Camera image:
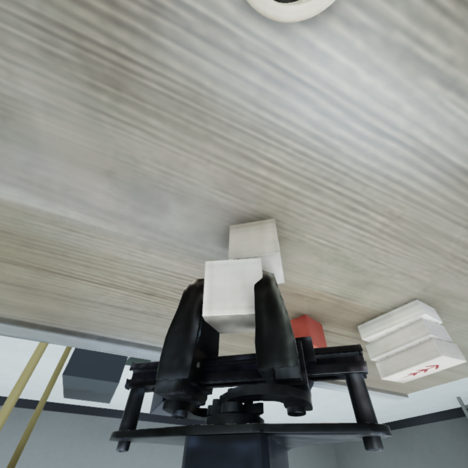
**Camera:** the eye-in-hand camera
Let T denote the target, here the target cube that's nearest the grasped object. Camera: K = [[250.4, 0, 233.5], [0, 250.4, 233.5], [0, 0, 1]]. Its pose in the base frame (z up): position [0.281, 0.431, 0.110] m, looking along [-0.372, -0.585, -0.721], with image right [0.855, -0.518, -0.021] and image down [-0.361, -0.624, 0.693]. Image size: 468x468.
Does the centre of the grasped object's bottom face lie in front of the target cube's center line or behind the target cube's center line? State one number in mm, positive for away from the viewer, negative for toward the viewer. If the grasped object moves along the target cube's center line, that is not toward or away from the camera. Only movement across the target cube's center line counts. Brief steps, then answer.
Leading end at (235, 272), target cube at (257, 272)
Gap along the axis ≈ 4.5 mm
Pushed straight on, it lands at (235, 266)
Its miss has a component of 6.3 px toward the viewer
Scale that way ≈ 1.09 px/mm
Offset = 6.3 / 1.09 = 5.8 mm
So: -5.8

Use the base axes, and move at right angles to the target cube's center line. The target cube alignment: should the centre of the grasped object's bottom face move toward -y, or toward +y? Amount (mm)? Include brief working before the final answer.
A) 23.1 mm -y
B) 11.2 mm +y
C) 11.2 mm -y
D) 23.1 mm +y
Move to the right ≈ 12.7 mm, along [0.88, -0.48, 0.00]
Move away from the viewer ≈ 5.8 mm, along [-0.48, -0.88, 0.00]
y: 12.7 × -0.48 + 5.8 × -0.88 = -11.2 mm
So: C

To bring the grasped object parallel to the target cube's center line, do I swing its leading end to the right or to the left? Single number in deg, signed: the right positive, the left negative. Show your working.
Leading end at (235, 272)
20 mm back along its center line: (236, 307)
If it were straight, that would be at (234, 305)
The difference has a component of 1.2 px to the right
At about 1.99 px/mm, that's 1.2 / 1.99 = 0.6 mm
Its back end leans asin(0.6 / 20) = 2° that way, so its leading end points to the left
So: 2

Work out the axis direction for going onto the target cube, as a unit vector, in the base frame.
[0.00, 0.00, -1.00]

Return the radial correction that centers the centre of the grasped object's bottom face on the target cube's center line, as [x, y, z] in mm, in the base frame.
[8.5, -11.1, 0.0]

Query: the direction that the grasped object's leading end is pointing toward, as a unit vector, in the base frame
[0.05, 0.15, -0.99]

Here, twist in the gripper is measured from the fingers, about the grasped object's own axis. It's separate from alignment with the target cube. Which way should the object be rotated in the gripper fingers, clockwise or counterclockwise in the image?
Counterclockwise

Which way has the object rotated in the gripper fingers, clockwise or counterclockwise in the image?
Clockwise

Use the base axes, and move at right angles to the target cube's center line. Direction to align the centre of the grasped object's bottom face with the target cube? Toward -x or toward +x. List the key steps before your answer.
Move to the right ≈ 12.7 mm, along [0.88, -0.48, 0.00]
Move away from the viewer ≈ 5.8 mm, along [-0.48, -0.88, 0.00]
x: 12.7 × 0.88 + 5.8 × -0.48 = 8.4 mm
So: +x

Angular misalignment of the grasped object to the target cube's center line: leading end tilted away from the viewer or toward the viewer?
Toward

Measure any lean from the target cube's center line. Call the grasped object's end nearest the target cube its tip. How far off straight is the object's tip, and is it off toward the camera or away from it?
9°, toward the camera

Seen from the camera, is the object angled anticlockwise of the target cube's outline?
No

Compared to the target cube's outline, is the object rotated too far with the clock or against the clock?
with
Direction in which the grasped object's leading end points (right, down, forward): [-0.02, -0.80, 0.60]
